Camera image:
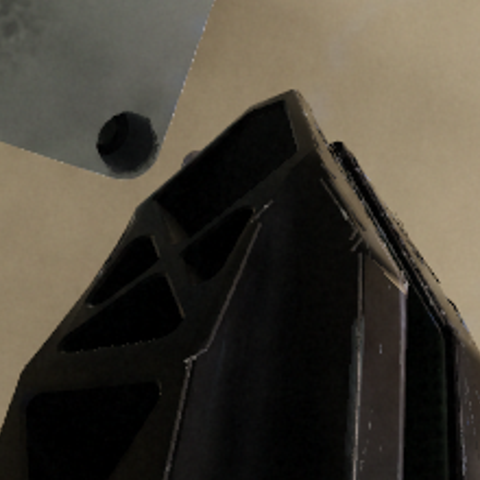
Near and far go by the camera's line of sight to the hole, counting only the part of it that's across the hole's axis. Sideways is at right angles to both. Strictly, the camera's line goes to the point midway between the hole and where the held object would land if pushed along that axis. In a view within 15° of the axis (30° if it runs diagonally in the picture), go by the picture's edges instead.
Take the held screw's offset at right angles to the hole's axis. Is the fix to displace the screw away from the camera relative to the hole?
No
